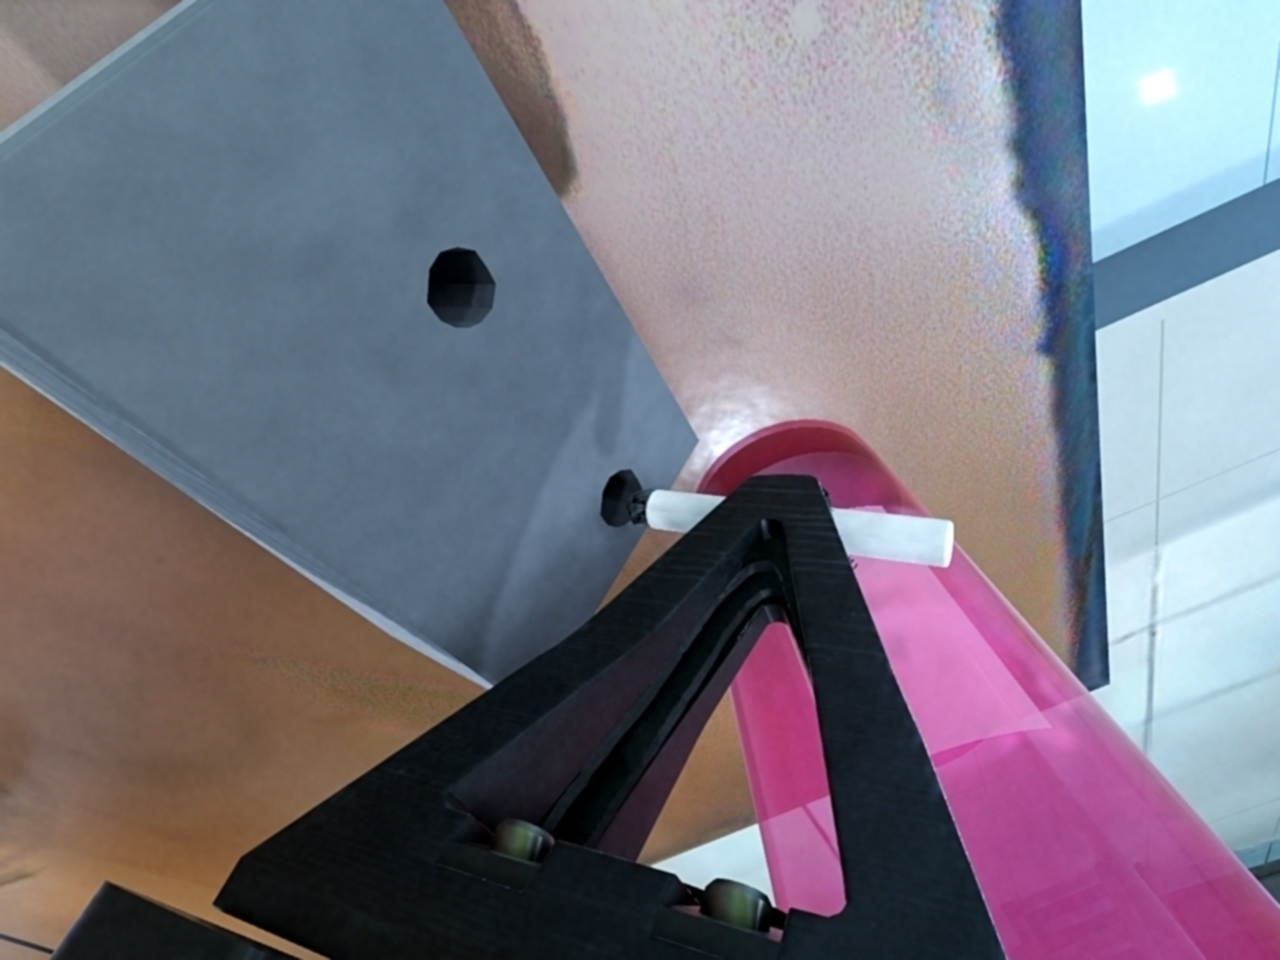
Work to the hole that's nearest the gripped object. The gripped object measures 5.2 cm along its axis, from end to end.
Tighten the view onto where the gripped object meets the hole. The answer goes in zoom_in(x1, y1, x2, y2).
zoom_in(500, 370, 730, 600)
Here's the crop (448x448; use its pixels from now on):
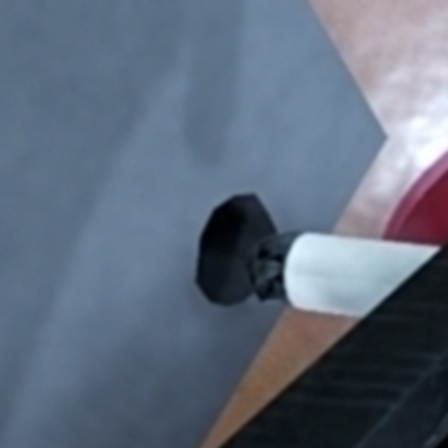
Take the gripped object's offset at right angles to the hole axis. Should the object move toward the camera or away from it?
away
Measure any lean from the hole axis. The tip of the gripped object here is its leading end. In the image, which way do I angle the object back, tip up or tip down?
Tip up
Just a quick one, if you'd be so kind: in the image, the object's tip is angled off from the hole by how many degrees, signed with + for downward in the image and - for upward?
+7°
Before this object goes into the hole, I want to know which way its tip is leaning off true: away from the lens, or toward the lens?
Toward the lens
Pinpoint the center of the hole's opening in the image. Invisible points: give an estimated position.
(237, 253)
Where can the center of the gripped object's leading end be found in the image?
(248, 262)
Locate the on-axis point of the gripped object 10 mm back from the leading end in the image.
(349, 274)
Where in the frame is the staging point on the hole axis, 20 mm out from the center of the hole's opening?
(410, 296)
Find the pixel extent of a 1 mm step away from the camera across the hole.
6.8
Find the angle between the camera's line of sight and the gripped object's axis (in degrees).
61
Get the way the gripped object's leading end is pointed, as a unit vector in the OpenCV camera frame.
[-0.88, -0.09, 0.47]
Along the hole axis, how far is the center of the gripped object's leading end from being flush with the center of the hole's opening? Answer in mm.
6 mm
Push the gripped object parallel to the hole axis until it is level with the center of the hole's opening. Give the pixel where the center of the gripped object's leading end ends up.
(201, 250)
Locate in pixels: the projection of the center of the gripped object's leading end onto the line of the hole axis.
(283, 264)
